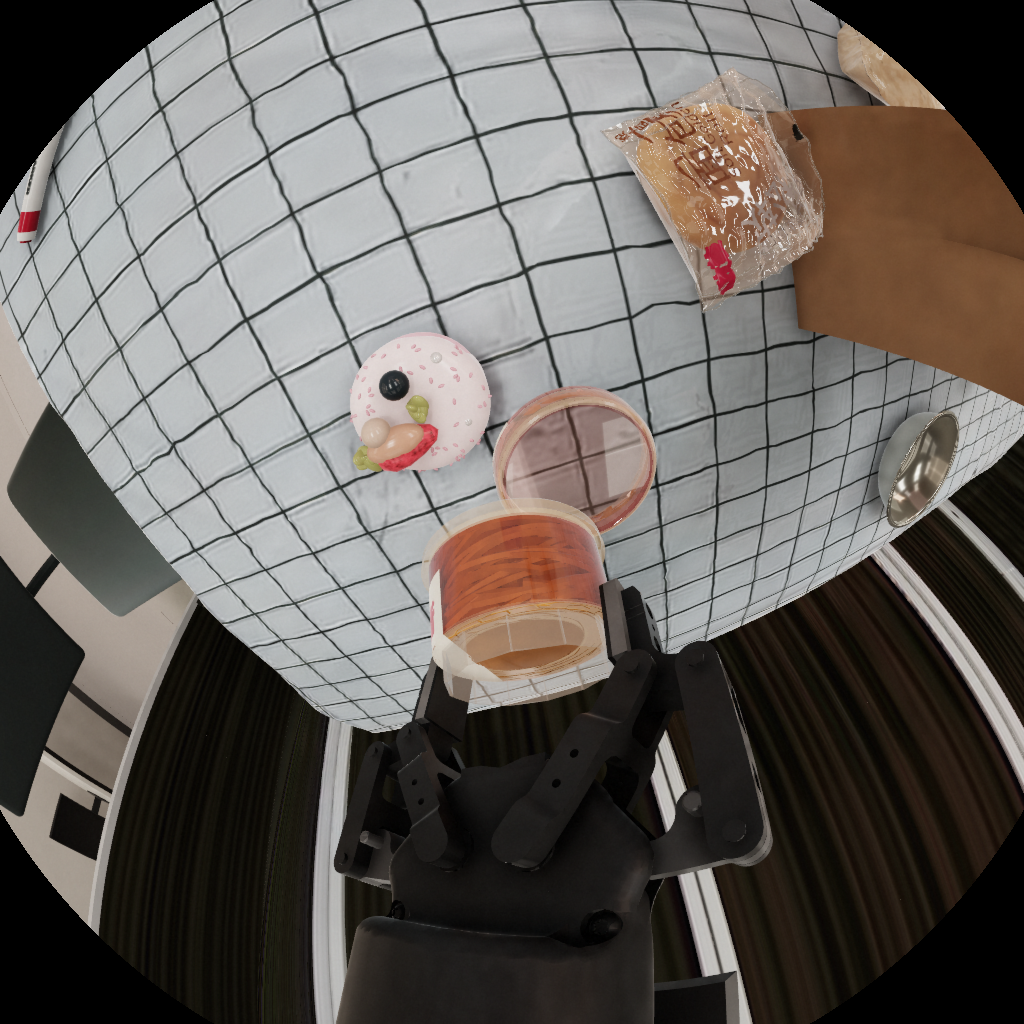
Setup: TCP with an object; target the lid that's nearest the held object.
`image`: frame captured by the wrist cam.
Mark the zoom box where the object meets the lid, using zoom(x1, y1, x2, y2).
zoom(280, 370, 710, 800)
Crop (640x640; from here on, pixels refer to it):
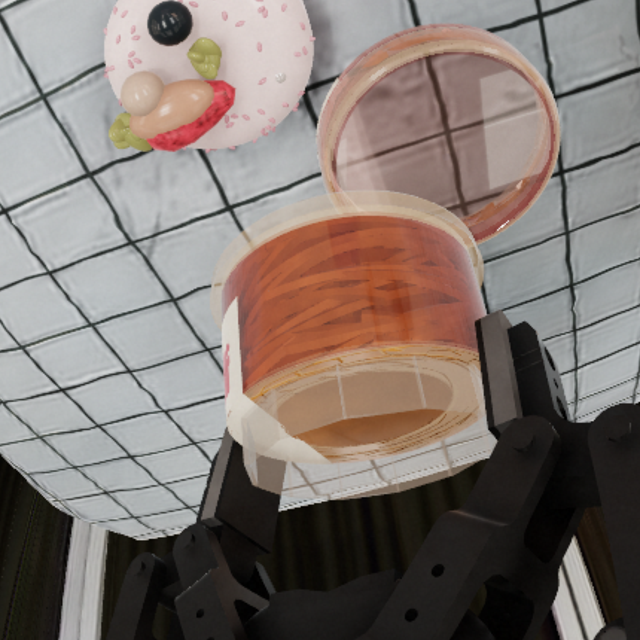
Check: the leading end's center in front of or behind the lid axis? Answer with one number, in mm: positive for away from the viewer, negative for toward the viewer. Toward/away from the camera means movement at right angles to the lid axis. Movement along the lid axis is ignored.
+25
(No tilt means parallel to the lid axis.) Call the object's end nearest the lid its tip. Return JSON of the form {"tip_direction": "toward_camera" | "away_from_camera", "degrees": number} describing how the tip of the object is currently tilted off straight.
{"tip_direction": "toward_camera", "degrees": 11.4}
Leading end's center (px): [346, 282]
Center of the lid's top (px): [447, 160]
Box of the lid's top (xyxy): [324, 44, 560, 256]
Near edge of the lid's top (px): [420, 47]
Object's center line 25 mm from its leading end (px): [358, 352]
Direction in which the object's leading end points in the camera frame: [-0.13, -0.73, 0.67]
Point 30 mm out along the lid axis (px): [477, 219]
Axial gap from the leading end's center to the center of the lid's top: 11 mm
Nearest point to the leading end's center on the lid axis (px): [457, 179]
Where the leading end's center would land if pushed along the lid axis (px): [342, 260]
